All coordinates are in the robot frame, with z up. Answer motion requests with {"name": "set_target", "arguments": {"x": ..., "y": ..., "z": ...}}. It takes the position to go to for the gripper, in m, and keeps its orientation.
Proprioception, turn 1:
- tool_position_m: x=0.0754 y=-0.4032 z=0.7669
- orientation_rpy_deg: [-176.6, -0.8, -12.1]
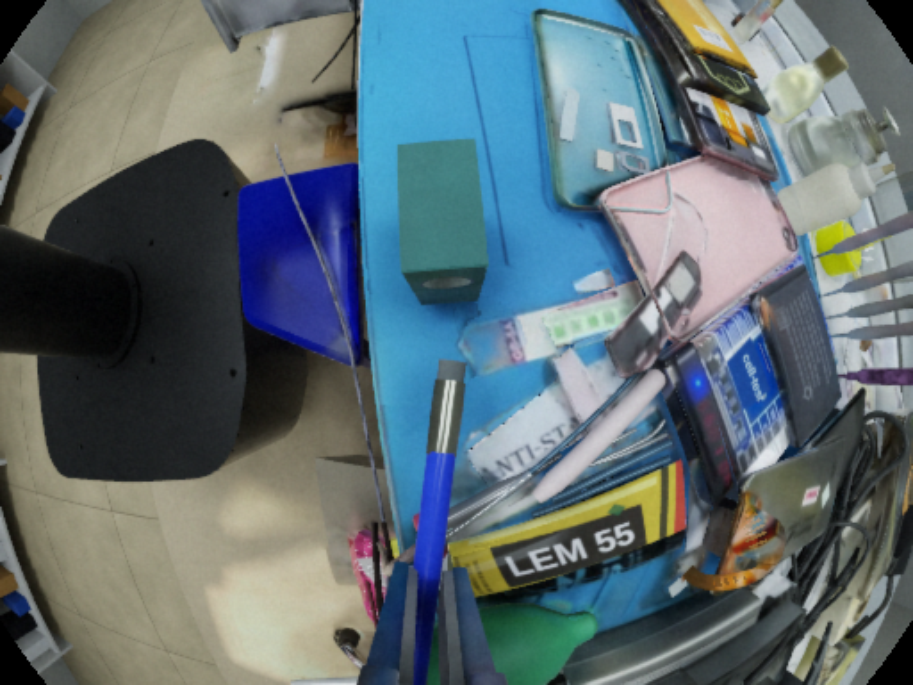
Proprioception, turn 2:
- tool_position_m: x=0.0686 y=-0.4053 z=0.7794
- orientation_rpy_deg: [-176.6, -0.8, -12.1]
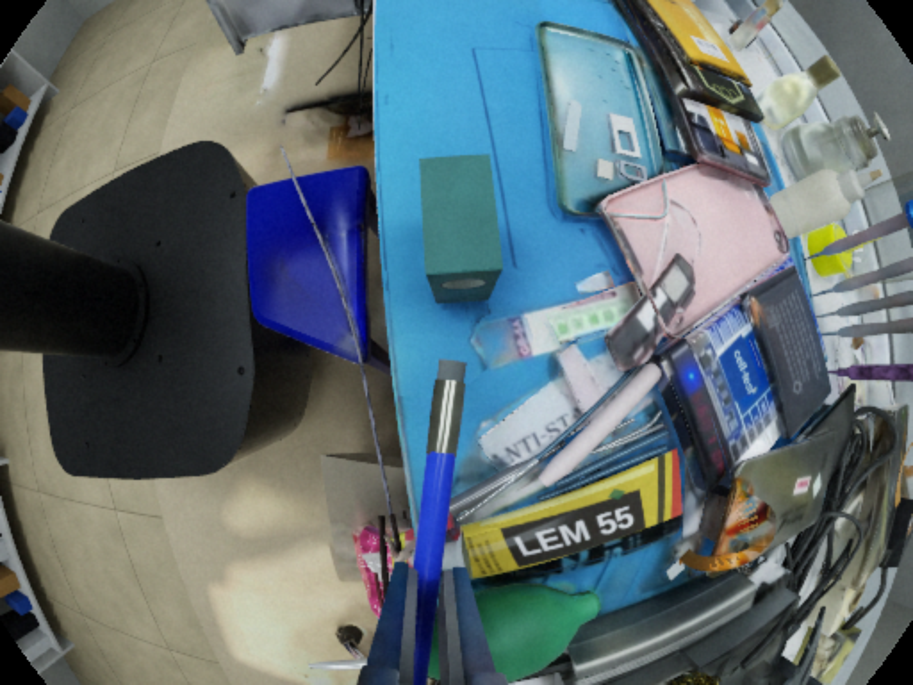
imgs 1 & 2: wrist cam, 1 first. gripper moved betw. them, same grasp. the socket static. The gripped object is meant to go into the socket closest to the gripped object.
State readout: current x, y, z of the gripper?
x=0.0686 y=-0.4053 z=0.7794
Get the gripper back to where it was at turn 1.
{"name": "set_target", "arguments": {"x": 0.0754, "y": -0.4032, "z": 0.7669}}
